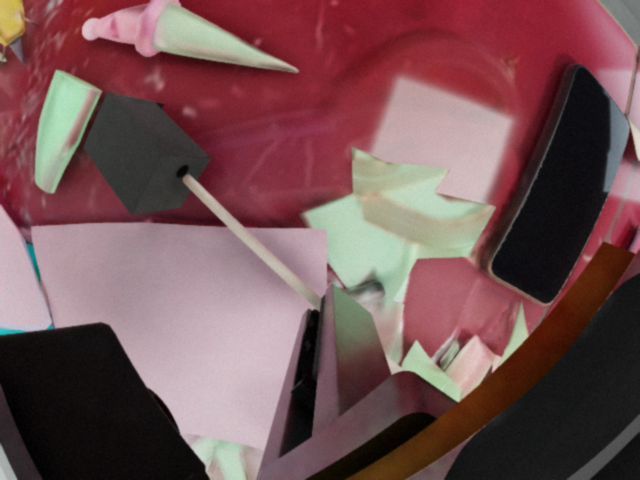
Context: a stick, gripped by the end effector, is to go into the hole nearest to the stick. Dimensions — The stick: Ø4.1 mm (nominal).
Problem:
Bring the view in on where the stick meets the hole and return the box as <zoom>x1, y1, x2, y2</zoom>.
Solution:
<zoom>160, 150, 260, 250</zoom>
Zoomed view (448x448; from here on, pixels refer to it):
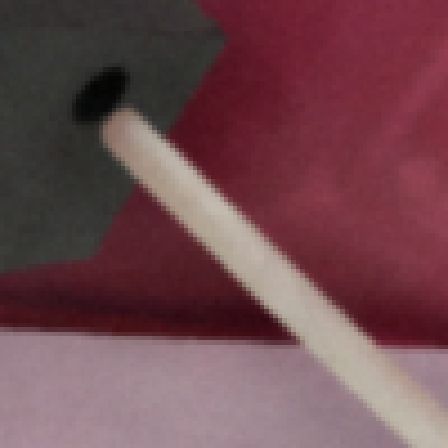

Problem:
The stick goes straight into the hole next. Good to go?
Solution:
Yes. It's lined up and straight, so guide it straight in.
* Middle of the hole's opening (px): (100, 95)
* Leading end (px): (116, 123)
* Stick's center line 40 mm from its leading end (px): (411, 413)
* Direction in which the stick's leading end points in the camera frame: [-0.74, -0.66, 0.08]
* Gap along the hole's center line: 3 mm
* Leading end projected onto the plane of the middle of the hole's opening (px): (96, 102)
